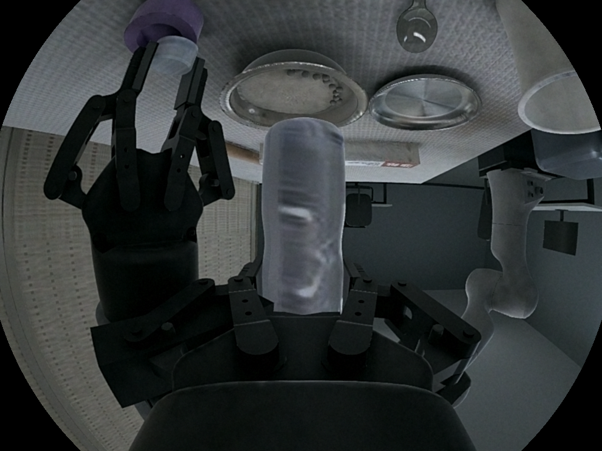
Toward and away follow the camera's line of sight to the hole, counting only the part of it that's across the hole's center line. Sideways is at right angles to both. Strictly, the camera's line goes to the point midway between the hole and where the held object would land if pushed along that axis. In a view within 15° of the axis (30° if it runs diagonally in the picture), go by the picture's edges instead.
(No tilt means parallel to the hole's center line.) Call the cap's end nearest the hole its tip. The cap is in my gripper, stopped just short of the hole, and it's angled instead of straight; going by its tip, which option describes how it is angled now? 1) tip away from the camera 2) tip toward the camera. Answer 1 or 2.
2

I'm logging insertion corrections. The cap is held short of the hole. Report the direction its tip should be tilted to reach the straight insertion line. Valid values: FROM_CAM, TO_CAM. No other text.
FROM_CAM

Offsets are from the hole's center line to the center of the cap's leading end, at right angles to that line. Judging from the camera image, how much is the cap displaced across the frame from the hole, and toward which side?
14 mm toward the right

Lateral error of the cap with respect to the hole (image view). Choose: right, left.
Right
